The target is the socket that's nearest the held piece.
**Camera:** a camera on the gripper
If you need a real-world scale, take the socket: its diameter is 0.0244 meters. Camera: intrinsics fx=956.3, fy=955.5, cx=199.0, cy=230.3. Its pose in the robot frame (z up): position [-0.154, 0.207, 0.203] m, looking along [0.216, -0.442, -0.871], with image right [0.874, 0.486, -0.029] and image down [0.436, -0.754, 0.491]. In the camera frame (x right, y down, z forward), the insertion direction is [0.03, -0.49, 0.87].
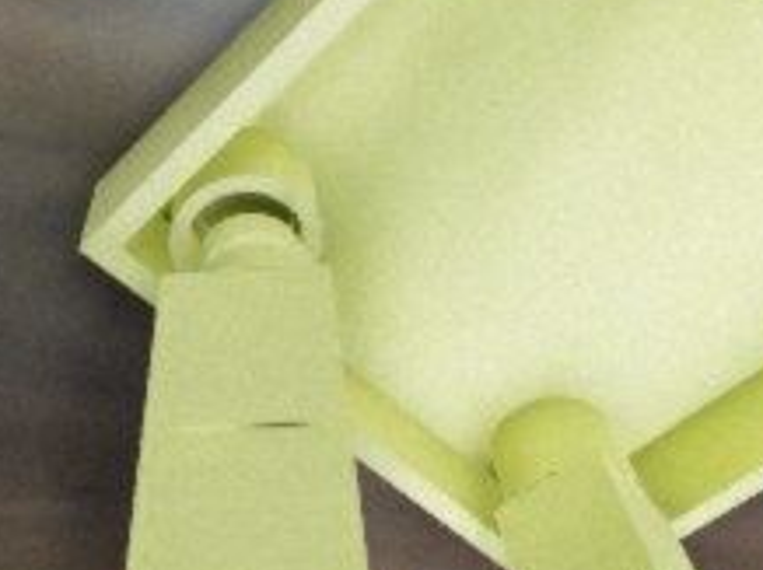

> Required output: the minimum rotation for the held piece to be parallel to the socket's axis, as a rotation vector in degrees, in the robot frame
[-5, -2, 0]

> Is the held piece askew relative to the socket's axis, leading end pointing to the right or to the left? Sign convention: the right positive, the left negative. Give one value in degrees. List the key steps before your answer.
Leading end at (250, 252)
50 mm back along its center line: (251, 434)
If it were straight, that would be at (255, 412)
The difference has a component of 4.5 px to the left
At about 6.21 px/mm, that's 4.5 / 6.21 = 0.7 mm
Its rear end leans asin(0.7 / 50) = 1° that way, so its leading end points to the right
Answer: 1

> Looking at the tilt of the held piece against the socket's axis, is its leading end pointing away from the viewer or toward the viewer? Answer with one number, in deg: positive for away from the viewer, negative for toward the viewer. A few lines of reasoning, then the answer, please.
If it were straight, the held piece would be seen about 31° from end-on
It's seen about 36° from end-on
Its rear end leans 36 - 31 = 5° away from the viewer, so its leading end points toward the viewer
Answer: -5

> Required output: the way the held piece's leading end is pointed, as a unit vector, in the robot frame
[-0.04, 0.09, -1.00]
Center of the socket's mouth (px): (245, 244)
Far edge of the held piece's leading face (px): (251, 292)
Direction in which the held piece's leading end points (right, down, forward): [0.04, -0.57, 0.82]
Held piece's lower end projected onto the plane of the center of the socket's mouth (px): (250, 243)
